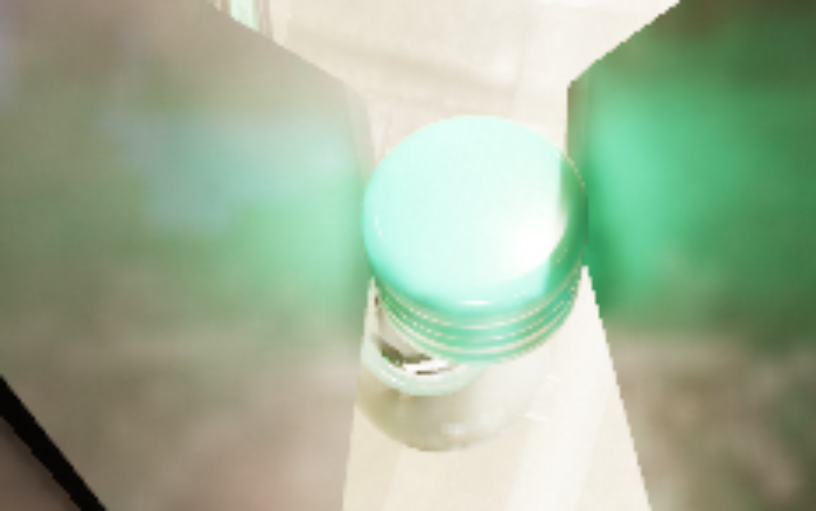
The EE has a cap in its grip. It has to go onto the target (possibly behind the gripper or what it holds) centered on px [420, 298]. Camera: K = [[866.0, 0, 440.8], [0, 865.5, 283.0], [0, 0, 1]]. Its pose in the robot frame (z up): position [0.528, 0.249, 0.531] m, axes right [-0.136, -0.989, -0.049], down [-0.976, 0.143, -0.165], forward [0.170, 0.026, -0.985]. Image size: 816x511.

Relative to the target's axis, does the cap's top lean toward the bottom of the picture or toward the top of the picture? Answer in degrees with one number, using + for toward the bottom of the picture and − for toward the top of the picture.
-16

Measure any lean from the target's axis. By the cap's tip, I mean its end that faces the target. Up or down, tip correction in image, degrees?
Up 16°

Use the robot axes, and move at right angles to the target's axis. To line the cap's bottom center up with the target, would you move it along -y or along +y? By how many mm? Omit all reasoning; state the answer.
+y, 8.4 mm

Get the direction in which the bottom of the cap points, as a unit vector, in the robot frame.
[-0.28, 0.03, -0.96]

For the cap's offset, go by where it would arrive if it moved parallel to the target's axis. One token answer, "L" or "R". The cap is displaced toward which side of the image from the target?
R

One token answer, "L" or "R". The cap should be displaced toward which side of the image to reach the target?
L

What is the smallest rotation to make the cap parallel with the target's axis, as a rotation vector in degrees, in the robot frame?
[-2, -16, 0]

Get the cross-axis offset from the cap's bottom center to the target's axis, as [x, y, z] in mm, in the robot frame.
[0.5, 8.4, 0.0]

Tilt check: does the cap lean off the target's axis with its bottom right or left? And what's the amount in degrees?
Right, 1 degree

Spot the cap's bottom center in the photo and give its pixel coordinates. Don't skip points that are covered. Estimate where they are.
(477, 270)

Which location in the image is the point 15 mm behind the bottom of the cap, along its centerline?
(474, 209)

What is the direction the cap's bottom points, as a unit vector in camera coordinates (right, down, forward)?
[0.06, 0.44, 0.90]

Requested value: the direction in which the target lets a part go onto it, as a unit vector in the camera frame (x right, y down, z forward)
[0.05, 0.17, 0.99]

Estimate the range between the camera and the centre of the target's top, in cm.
12.7 cm

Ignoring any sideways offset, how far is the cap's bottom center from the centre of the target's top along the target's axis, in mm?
Hard to tell when looking along the axis: roughly 7 to 21 mm. A side view would help.

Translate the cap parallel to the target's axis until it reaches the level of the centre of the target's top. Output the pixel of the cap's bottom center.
(478, 293)
